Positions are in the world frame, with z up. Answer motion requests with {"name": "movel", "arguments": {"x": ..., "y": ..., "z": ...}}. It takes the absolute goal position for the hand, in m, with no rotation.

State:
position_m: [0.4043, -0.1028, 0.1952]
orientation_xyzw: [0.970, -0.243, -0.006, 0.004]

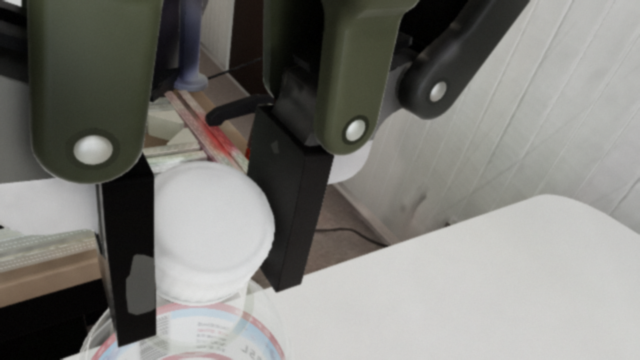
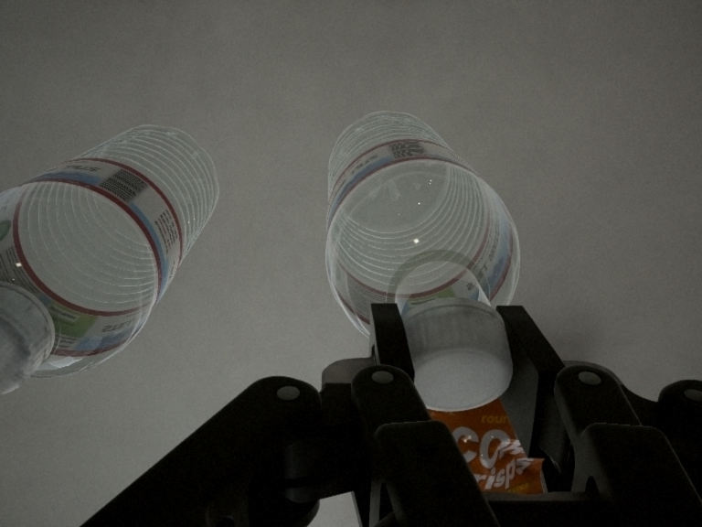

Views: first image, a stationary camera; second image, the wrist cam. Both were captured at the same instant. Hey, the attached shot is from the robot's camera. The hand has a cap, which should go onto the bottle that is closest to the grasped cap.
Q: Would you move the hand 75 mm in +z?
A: {"name": "movel", "arguments": {"x": 0.4043, "y": -0.1028, "z": 0.2702}}

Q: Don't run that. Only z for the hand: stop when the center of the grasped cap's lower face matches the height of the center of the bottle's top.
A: {"name": "movel", "arguments": {"x": 0.4043, "y": -0.1028, "z": 0.1745}}
